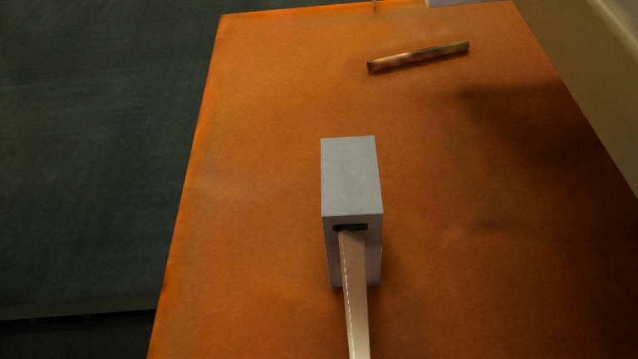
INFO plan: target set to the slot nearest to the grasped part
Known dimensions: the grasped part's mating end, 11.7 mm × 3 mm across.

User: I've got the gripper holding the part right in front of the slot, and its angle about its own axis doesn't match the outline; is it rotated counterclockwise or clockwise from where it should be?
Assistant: It's rotated 28° clockwise from where it should be.

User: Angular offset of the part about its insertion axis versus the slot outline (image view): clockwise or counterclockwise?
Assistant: clockwise

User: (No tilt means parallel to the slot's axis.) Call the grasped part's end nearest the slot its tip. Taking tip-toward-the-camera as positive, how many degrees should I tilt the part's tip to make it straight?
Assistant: 12 degrees

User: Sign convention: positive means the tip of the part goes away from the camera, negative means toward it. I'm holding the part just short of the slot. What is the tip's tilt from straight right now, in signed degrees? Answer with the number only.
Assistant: 12

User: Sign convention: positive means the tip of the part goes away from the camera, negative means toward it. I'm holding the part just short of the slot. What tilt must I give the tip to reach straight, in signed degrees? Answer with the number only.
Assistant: -12
